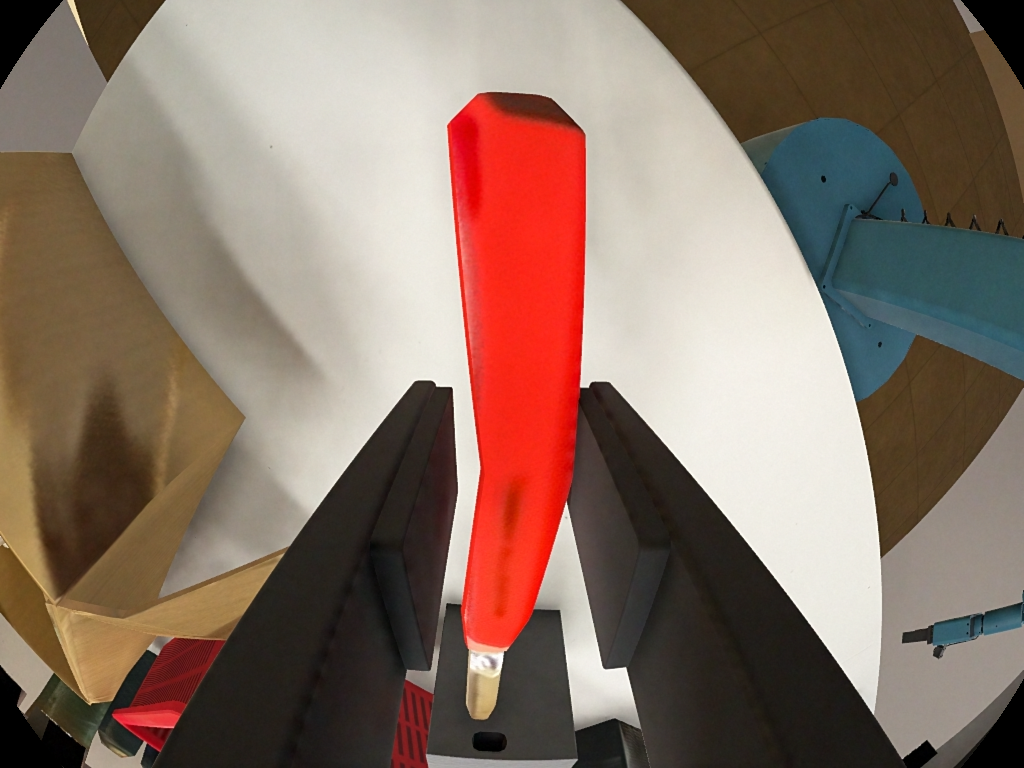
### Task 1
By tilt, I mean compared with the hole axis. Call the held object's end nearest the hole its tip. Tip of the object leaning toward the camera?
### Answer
Yes

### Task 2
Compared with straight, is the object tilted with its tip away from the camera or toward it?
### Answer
It's tilted with its tip toward the camera.

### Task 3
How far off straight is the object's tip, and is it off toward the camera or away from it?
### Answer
4°, toward the camera

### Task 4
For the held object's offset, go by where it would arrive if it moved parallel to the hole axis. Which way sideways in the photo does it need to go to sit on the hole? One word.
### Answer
right

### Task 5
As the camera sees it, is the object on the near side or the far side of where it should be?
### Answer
the far side
